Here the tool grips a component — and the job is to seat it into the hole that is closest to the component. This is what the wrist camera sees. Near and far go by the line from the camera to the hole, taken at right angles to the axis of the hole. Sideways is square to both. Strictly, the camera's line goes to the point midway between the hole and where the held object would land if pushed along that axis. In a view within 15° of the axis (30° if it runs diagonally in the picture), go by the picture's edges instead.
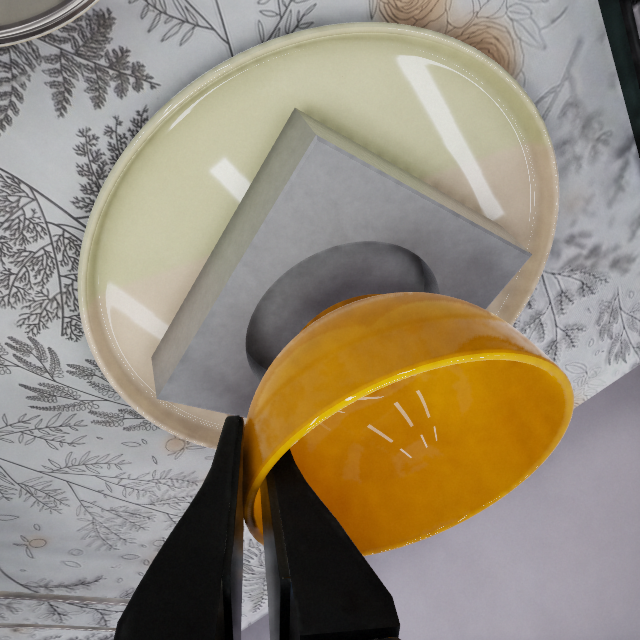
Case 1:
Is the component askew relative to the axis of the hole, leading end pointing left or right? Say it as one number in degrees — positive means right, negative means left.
3

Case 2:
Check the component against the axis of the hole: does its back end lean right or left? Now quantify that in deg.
Left, 3 degrees

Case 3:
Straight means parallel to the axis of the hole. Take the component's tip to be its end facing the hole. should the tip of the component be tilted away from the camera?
yes

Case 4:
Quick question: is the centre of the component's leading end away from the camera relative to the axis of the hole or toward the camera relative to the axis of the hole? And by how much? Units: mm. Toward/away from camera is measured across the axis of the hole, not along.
Toward, 6 mm

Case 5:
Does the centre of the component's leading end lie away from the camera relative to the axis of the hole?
No
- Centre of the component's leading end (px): (356, 345)
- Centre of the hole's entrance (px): (346, 330)
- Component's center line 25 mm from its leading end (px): (379, 395)
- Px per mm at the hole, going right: 2.4
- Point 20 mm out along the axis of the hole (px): (363, 362)
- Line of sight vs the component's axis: 52 degrees
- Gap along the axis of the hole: 16 mm
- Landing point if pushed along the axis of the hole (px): (342, 320)
